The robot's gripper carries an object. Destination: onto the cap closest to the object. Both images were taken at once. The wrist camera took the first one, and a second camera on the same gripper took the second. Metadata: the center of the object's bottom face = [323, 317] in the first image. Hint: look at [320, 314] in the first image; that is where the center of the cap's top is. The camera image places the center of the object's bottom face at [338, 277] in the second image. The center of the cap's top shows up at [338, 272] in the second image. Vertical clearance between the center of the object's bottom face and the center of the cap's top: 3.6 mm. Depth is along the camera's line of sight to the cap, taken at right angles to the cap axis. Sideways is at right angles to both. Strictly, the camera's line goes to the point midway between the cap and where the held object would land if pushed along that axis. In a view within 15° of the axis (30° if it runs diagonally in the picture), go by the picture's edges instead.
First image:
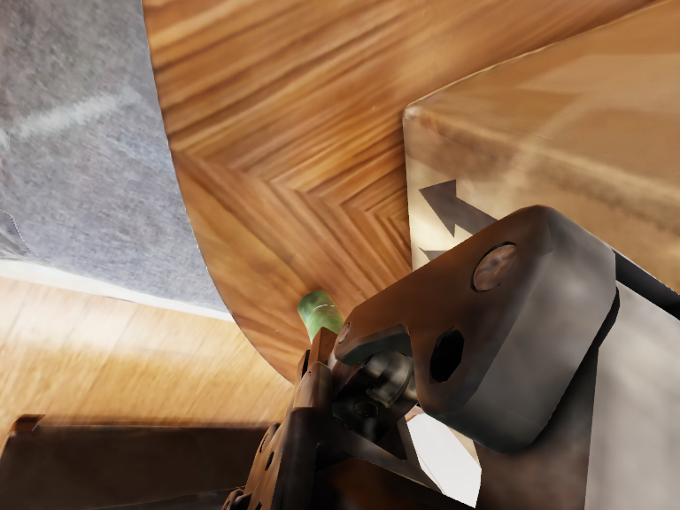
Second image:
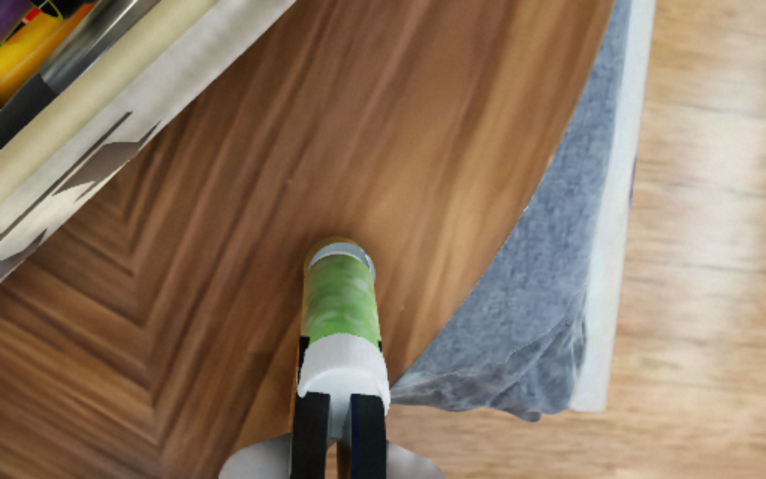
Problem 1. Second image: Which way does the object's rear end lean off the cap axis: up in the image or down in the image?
Down
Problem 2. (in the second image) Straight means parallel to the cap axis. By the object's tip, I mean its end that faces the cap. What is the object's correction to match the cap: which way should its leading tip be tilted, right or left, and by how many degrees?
Left, 6 degrees
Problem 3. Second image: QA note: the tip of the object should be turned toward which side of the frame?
Left
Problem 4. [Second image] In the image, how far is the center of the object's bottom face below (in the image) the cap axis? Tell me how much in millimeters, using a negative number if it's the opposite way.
0.5
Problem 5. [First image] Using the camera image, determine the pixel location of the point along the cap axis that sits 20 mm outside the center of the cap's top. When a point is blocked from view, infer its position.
[338, 342]
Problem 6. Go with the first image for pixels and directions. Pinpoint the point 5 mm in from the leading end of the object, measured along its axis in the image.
[325, 323]
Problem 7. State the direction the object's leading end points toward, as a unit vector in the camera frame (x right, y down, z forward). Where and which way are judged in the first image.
[-0.24, -0.31, 0.92]
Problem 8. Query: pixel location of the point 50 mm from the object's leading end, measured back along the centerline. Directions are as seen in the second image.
[340, 393]
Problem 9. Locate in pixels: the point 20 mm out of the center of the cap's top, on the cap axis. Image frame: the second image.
[348, 287]
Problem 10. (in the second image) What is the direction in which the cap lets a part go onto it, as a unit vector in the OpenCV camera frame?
[-0.18, -0.14, 0.97]
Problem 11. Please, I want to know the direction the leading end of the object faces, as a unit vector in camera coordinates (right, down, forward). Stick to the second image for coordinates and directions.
[-0.06, -0.42, 0.90]
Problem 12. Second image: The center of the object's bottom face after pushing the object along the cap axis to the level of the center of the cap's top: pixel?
[336, 274]
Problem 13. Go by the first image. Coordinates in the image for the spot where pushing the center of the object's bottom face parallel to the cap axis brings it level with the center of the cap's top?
[320, 313]
